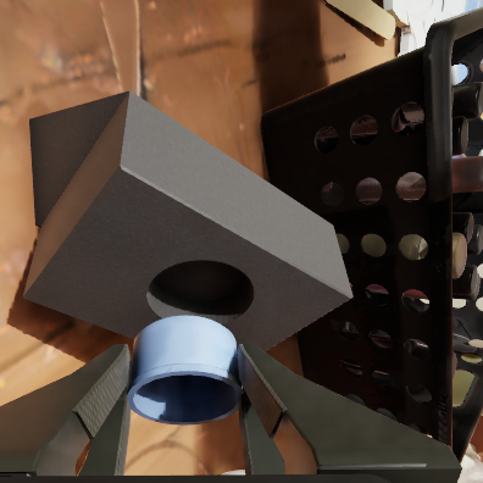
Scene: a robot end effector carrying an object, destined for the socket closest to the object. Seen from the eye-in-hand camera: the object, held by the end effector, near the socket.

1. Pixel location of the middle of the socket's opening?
(200, 297)
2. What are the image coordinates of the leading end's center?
(184, 342)
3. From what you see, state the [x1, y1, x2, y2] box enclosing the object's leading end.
[135, 312, 233, 367]
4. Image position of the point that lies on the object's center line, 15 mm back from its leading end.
(185, 384)
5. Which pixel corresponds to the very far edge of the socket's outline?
(200, 327)
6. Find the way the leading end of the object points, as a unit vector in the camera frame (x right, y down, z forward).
[-0.02, -0.79, 0.61]
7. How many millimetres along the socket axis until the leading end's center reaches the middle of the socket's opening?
15.3 mm
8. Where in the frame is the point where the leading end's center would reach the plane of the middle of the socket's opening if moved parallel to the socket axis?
(184, 303)
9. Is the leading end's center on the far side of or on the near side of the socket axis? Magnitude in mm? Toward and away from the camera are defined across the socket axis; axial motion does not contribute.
3.4 mm to the far side
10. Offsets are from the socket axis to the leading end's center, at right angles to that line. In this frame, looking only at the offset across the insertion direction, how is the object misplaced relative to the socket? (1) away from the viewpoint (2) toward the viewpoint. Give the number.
1
